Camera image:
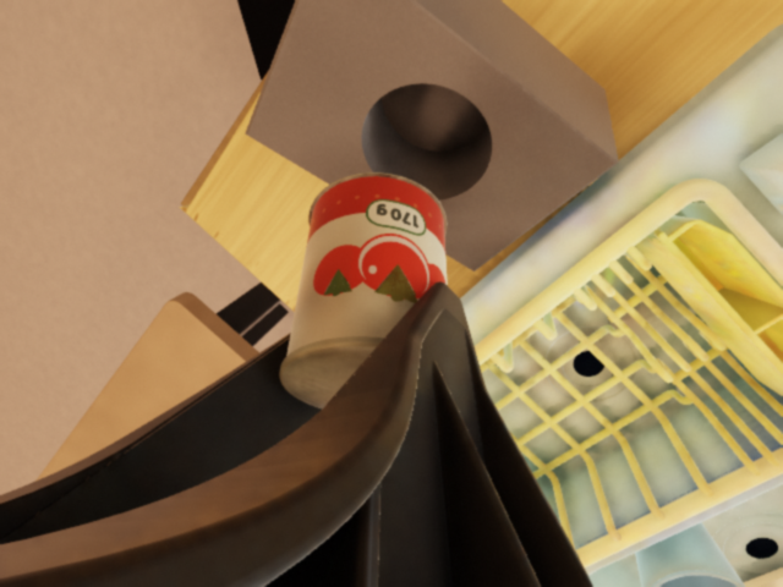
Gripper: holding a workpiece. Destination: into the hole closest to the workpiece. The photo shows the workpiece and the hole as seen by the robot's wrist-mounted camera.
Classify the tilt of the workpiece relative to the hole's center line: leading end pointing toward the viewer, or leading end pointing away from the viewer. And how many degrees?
toward, 1°
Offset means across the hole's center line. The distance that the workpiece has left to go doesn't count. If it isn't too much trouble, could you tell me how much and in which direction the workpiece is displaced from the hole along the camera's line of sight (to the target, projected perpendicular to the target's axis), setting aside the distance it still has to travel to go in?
11 mm away from the camera
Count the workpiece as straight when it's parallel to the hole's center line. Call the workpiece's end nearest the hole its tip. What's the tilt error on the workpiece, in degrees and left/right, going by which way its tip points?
10° left
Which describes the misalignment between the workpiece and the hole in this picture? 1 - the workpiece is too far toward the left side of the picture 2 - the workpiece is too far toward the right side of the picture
1
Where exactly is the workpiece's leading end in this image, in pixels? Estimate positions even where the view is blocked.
[377, 227]
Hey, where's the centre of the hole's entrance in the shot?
[425, 148]
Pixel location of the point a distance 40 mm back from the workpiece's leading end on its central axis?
[371, 329]
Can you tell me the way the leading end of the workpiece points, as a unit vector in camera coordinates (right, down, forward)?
[0.03, -0.82, 0.57]
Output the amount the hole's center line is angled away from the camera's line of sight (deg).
34°
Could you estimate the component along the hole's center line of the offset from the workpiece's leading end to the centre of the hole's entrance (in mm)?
34 mm
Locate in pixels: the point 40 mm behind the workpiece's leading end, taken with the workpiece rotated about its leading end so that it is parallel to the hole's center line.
[347, 322]
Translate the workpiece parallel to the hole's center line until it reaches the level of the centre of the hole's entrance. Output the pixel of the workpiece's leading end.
[397, 166]
